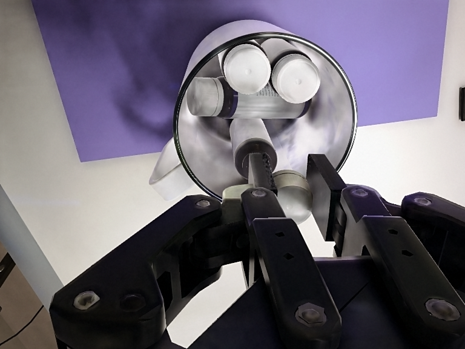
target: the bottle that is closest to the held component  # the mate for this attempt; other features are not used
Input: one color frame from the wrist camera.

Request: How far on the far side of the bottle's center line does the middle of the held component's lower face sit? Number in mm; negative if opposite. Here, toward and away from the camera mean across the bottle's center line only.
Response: -1.3
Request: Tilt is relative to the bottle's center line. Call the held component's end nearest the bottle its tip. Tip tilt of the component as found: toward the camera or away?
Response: As found, the tip is tilted 4° toward the camera.
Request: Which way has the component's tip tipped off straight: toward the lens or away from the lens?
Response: Toward the lens, by 4°.
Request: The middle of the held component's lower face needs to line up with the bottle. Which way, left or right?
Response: Left
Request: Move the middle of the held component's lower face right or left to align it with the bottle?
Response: Left
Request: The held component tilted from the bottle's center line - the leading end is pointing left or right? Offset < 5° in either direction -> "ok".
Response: ok
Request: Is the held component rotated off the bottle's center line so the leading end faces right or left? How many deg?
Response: 2° right
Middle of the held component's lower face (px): [284, 190]
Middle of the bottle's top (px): [257, 167]
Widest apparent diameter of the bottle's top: 30 px
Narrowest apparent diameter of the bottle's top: 27 px
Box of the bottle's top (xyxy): [242, 153, 272, 181]
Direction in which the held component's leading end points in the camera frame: [-0.04, -0.48, 0.87]
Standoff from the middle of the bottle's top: 35.3 mm
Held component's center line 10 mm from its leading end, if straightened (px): [288, 200]
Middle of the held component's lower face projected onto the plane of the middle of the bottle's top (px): [273, 160]
